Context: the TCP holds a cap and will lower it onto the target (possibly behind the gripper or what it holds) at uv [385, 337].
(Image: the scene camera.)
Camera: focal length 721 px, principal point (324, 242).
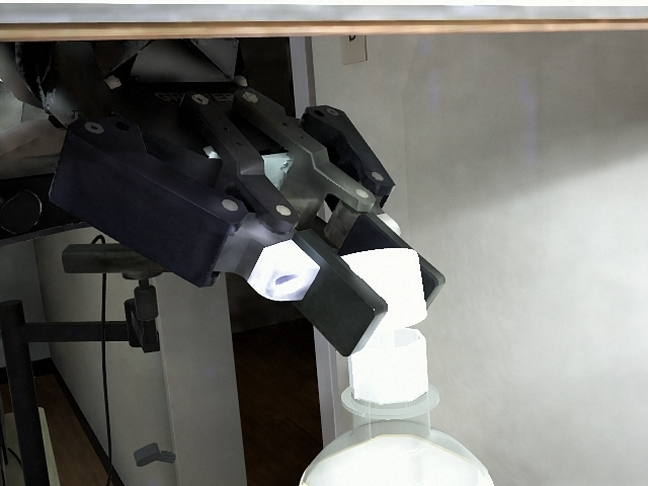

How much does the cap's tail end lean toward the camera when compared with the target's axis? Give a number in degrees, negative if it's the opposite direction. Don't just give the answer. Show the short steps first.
Lower end at (379, 320)
20 mm back along its center line: (371, 261)
If it were straight, that would be at (375, 261)
The difference has a component of 0.6 px away from the camera
At about 0.63 px/mm, that's 0.6 / 0.63 = 1.0 mm
Its tail end leans asin(1.0 / 20) = 3° that way, so its lower end points toward the camera
So: -3

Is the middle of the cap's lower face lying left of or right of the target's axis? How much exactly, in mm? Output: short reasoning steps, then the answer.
Lower end at (379, 320), target at (385, 337)
Gap along the axis ≈ 5.7 mm
Pushed straight on, it lands at (380, 336)
Its miss has a component of 4.7 px left
Scale that way ≈ 3.03 px/mm
Offset = 4.7 / 3.03 = 1.6 mm
So: left, 1.6 mm

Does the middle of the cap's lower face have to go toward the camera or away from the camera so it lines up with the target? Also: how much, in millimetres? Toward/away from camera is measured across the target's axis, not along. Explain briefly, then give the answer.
Lower end at (379, 320), target at (385, 337)
Gap along the axis ≈ 5.7 mm
Pushed straight on, it lands at (380, 336)
Its miss has a component of 1.0 px away from the camera
Scale that way ≈ 0.94 px/mm
Offset = 1.0 / 0.94 = 1.1 mm
So: toward, 1.1 mm

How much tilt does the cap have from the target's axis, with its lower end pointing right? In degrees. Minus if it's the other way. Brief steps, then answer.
Lower end at (379, 320)
20 mm back along its center line: (371, 261)
If it were straight, that would be at (375, 261)
The difference has a component of 4.2 px left
At about 3.07 px/mm, that's 4.2 / 3.07 = 1.4 mm
Its tail end leans asin(1.4 / 20) = 4° that way, so its lower end points right
So: 4
